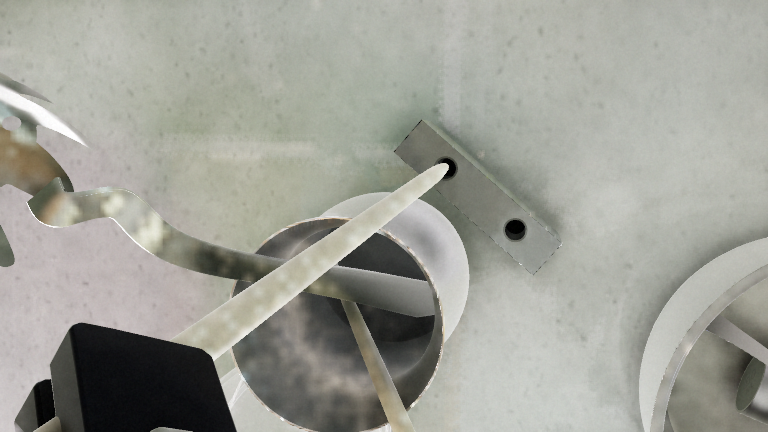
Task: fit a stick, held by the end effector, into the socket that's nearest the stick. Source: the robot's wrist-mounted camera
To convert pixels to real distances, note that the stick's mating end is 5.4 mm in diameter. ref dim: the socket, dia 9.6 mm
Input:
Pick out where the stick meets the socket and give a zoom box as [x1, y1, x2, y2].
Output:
[410, 110, 510, 210]
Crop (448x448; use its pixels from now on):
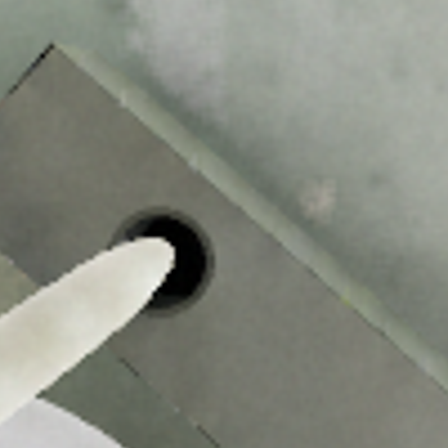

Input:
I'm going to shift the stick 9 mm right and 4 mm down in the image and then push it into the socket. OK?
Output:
No. That move goes the wrong way. Swing the stick's rear end 8 deg right and 7 deg up in the image, pivoting on its leading end. Move the stick 9 mm left and 4 mm down in the image. Then push it straight in.
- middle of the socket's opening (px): (159, 262)
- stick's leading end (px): (159, 253)
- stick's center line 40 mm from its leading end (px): (34, 344)
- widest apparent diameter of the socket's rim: 93 px
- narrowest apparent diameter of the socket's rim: 91 px
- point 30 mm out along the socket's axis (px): (135, 271)
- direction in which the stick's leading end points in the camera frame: [0.28, -0.21, 0.94]
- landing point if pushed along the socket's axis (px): (244, 223)
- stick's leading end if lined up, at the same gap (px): (45, 304)
